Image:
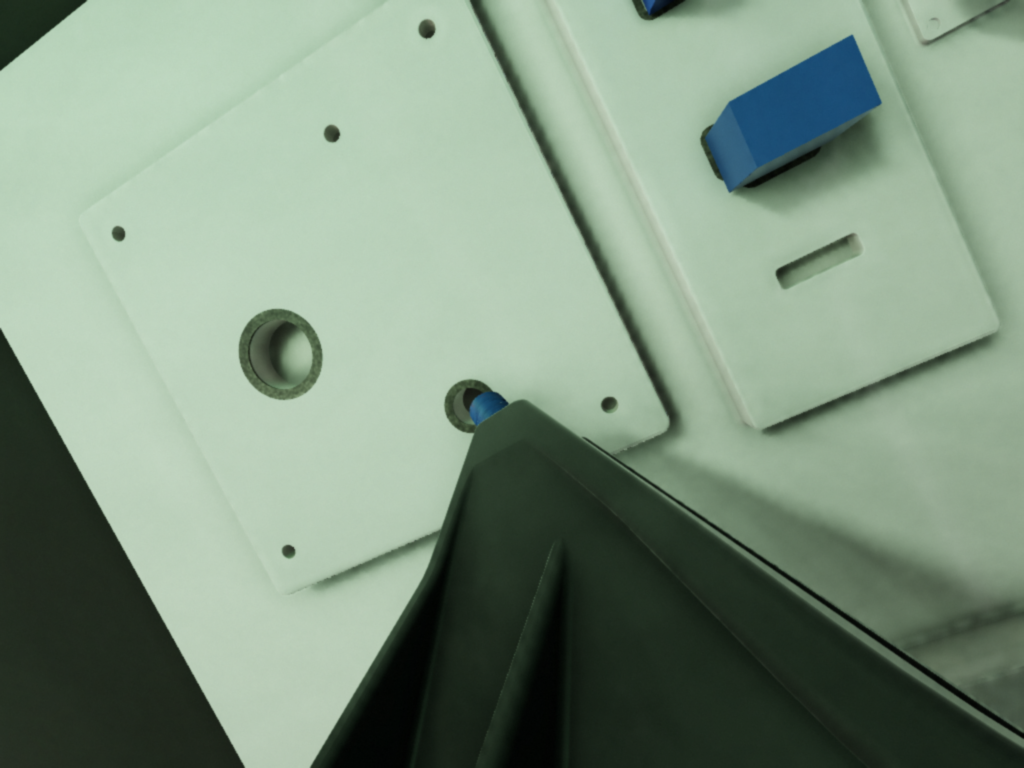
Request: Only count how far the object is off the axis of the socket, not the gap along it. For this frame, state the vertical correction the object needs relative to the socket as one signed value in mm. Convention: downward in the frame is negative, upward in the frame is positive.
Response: -1.2 mm
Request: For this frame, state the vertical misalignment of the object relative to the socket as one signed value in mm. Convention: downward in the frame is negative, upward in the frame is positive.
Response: +1.2 mm
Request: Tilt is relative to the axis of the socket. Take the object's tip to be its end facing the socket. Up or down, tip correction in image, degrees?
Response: Down 10.9°
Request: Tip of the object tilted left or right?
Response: Left
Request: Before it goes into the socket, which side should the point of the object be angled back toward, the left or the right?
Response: It should be angled back toward the right.
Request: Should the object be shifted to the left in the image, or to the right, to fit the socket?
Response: It should be shifted to the left.
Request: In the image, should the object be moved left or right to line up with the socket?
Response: Left
